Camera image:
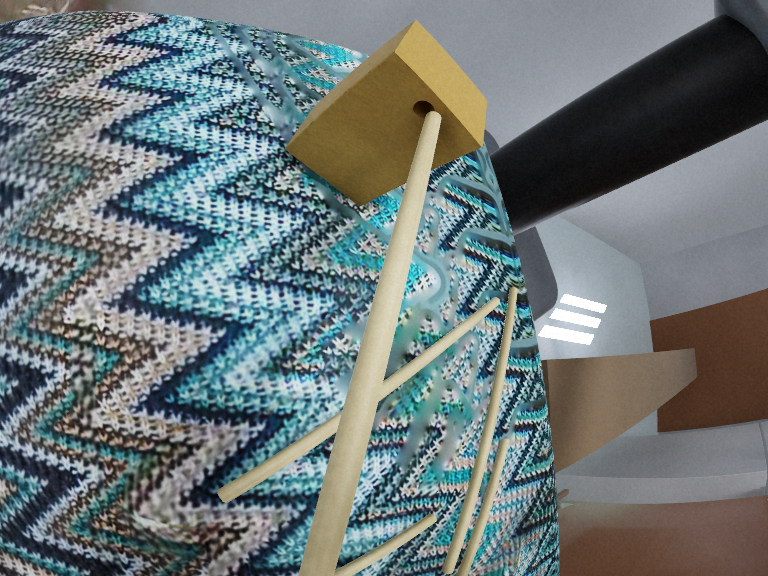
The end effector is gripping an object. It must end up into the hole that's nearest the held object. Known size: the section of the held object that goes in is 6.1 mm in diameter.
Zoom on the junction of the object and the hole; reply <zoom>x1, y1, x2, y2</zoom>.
<zoom>390, 90, 490, 190</zoom>
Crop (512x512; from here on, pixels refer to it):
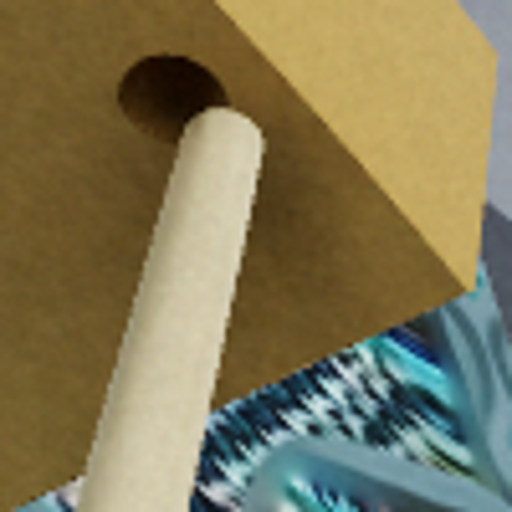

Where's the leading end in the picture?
(224, 136)

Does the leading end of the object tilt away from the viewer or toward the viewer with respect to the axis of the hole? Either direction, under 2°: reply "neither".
Away

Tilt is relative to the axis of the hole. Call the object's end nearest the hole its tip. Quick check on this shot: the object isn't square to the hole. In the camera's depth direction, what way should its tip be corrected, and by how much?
Toward the camera, 3°

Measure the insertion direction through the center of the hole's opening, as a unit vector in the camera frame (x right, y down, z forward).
[0.26, -0.87, 0.43]

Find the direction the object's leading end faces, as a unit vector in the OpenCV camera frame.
[0.23, -0.85, 0.47]

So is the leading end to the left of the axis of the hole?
No

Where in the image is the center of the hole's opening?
(172, 100)

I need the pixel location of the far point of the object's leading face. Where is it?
(214, 166)

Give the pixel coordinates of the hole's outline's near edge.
(186, 57)

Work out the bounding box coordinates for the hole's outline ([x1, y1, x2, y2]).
[117, 54, 228, 144]

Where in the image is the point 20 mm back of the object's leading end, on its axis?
(187, 285)

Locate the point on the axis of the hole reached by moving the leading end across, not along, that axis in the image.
(166, 118)

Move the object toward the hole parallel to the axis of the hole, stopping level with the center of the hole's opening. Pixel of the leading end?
(230, 117)

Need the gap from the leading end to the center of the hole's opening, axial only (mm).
3

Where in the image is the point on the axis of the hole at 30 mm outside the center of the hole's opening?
(88, 344)

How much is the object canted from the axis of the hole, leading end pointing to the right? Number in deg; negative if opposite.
-1

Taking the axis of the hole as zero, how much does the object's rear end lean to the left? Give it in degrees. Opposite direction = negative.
-1
